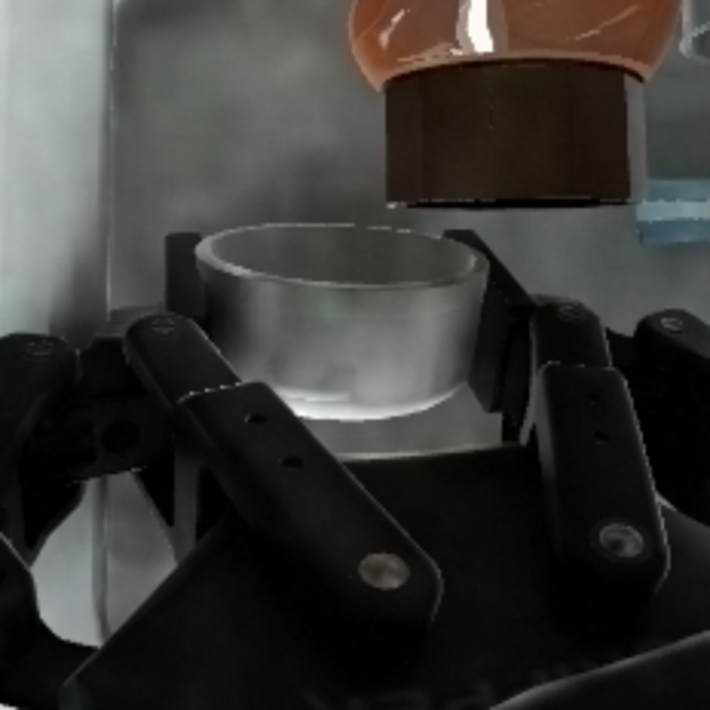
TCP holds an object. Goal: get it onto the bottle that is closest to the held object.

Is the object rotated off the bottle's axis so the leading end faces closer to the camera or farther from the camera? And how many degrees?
closer, 10.7°

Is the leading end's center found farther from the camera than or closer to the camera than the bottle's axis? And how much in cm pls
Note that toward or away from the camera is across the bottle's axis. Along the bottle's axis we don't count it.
Unclear from this view: somewhere between 1.00 cm closer and 1.10 cm farther. A closer look or another angle would help.

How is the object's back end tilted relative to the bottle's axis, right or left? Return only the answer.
left

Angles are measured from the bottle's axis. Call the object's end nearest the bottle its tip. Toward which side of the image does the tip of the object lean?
Right
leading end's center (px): (342, 250)
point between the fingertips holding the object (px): (318, 266)
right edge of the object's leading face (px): (489, 259)
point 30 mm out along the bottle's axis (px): (509, 374)
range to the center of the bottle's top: 14.9 cm
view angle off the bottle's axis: 88.2°
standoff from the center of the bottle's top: 0.79 cm
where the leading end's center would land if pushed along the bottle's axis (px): (343, 206)
